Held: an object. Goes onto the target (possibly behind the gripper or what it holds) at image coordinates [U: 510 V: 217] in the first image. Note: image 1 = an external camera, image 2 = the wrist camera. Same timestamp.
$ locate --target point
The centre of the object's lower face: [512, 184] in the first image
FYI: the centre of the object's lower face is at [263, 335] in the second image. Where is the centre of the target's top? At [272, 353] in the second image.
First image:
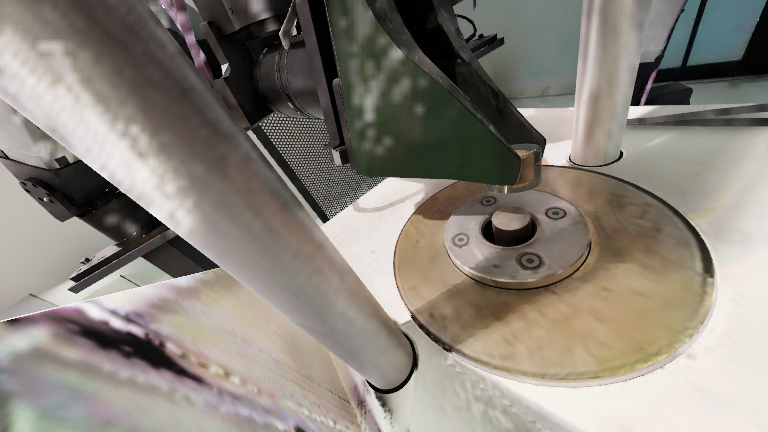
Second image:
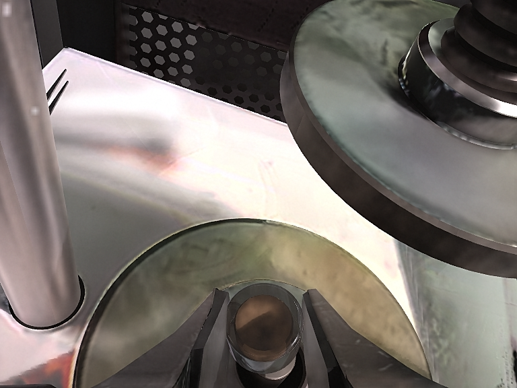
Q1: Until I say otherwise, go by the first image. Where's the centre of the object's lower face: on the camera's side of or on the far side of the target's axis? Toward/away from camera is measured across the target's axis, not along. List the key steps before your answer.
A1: The first image: bottom at [512, 184], target at [510, 217]
The second image: bottom at [263, 335], target at [272, 353]
Let g be the gap along the axis, d the offset away from the first image's camera, and s the offset to the right in the first image
s ≈ 2.6 mm
In the first image it looks 16.4 mm out along the axis: 0.73 g + 0.68 d - 0.01 s = 16.4
In the second image it looks 2.8 mm out along the axis: 0.4 g - 0.78 d + 0.49 s = 2.8
Solving: g = 16.5 mm, d = 6.5 mm
Answer: Far side
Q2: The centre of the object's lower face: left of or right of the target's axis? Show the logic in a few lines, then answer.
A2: Bottom at [512, 184], target at [510, 217]
Gap along the axis ≈ 16.6 mm
Pushed straight on, it lands at [514, 208]
Its miss has a component of 5.5 px right
Scale that way ≈ 2.13 px/mm
Offset = 5.5 / 2.13 = 2.6 mm
Answer: Right
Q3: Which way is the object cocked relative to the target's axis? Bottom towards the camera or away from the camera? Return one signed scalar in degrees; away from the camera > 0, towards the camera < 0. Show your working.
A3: If it were straight, the object would be seen about 54° from end-on
It's seen about 68° from end-on
Its rear end leans 68 - 54 = 14° away from the camera, so its bottom points towards the camera
Answer: -14
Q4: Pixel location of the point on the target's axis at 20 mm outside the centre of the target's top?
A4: [507, 187]
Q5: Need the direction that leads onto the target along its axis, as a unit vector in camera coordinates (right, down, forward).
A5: [0.38, 0.73, 0.57]
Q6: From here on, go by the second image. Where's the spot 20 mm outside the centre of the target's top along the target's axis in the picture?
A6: [286, 333]
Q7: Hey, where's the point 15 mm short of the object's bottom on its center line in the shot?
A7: [263, 321]
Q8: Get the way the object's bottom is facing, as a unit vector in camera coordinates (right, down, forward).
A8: [0.02, 0.55, 0.84]
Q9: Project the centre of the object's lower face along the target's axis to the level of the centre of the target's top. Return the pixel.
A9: [253, 352]
